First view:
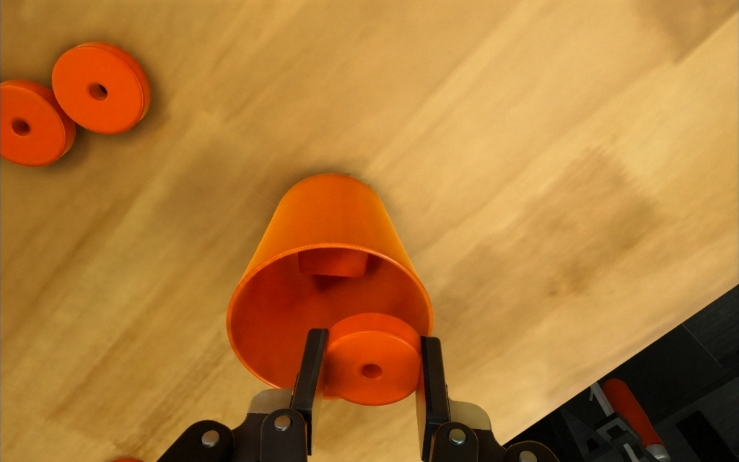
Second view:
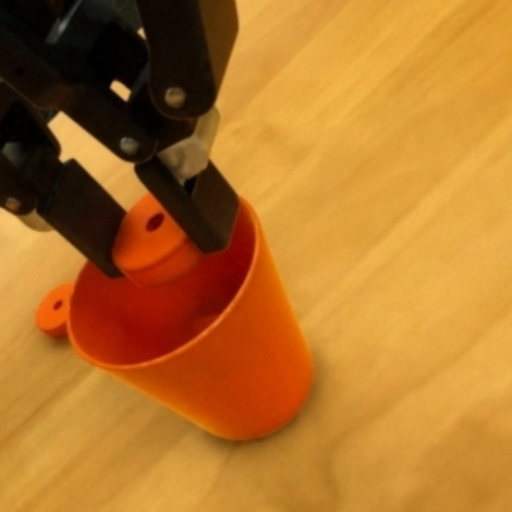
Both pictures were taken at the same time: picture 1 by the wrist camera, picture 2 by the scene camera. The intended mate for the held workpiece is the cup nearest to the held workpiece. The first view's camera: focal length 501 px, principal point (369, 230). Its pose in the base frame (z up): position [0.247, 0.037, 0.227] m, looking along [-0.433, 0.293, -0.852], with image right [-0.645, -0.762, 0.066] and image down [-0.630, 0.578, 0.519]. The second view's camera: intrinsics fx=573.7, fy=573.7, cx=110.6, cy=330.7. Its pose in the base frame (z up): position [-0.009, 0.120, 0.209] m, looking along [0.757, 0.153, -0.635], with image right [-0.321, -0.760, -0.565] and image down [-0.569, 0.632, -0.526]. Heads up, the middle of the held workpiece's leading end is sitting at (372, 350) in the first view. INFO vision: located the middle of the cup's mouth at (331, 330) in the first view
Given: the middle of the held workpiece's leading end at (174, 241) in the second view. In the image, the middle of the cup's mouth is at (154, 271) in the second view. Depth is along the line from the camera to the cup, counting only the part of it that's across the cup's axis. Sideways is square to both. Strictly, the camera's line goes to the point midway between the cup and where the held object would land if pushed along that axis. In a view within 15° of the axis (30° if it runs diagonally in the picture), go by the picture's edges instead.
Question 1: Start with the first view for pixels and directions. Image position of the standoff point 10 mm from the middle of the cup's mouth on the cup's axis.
(331, 349)
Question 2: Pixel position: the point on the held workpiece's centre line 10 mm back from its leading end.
(372, 371)
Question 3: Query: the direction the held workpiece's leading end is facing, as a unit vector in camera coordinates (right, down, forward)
[0.03, -0.53, 0.85]
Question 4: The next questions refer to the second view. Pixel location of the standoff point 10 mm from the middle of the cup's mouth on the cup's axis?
(138, 254)
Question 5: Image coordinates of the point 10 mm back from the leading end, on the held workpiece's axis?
(155, 222)
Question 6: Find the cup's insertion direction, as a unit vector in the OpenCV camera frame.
[0.57, 0.53, 0.64]
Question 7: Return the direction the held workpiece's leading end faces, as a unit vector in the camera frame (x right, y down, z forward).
[0.64, 0.51, 0.58]
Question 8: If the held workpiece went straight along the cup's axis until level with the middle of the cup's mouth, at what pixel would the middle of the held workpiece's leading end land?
(191, 263)
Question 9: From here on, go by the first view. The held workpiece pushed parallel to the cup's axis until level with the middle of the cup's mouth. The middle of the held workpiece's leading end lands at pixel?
(370, 328)
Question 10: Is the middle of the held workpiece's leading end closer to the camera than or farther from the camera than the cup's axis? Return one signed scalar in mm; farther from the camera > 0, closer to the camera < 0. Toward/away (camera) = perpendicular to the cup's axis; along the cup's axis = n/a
0.3
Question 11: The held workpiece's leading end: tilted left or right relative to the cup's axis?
Right
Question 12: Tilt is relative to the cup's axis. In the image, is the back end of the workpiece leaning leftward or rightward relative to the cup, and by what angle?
Leftward, 6°
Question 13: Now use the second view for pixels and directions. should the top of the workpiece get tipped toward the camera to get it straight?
yes
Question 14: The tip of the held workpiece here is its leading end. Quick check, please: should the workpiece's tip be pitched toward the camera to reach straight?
No
